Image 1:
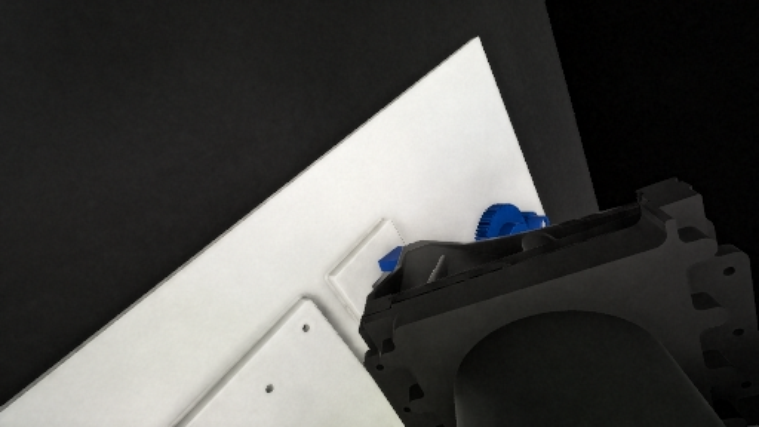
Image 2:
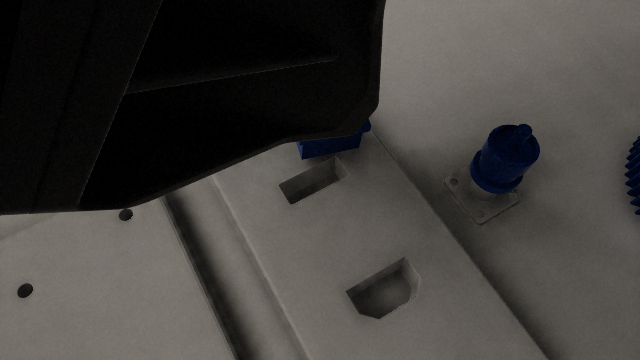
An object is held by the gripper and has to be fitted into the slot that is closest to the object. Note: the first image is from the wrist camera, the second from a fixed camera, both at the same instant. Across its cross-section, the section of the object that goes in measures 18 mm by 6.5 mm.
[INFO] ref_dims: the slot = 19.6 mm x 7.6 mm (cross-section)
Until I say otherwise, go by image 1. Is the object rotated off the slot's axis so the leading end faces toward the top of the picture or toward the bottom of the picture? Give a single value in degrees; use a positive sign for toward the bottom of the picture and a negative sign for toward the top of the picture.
+4.1

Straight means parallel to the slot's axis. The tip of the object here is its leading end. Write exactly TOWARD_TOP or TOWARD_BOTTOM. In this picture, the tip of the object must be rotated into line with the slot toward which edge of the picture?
TOWARD_TOP

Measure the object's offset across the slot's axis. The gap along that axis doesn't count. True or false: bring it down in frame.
True

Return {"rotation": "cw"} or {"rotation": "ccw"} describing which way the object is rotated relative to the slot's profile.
{"rotation": "cw"}

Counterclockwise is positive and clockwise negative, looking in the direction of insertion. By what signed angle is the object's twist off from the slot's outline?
-13.4°

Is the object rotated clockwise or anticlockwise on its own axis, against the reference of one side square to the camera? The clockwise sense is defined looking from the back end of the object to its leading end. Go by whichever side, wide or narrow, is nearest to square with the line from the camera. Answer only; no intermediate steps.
anticlockwise

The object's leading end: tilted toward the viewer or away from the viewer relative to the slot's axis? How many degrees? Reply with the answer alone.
toward, 2.8°

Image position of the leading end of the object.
(389, 258)

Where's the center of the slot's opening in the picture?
(385, 279)

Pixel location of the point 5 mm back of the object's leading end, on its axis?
(395, 258)

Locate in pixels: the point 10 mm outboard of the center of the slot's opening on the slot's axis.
(397, 281)

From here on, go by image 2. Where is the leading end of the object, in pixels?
(327, 145)

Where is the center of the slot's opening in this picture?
(314, 179)

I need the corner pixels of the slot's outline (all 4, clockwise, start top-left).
(278, 184), (336, 155), (349, 174), (290, 205)

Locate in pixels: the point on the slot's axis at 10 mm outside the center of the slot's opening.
(313, 162)

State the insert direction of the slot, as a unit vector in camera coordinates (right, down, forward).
[0.00, 0.47, 0.88]

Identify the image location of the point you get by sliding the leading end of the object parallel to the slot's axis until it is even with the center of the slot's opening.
(327, 146)

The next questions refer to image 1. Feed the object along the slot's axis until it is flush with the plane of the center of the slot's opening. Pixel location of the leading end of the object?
(388, 258)

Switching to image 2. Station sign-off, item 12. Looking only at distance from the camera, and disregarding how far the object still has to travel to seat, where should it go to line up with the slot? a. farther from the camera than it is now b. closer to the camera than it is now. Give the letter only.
b

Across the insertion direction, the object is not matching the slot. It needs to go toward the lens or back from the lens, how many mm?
Toward the lens, 11 mm.
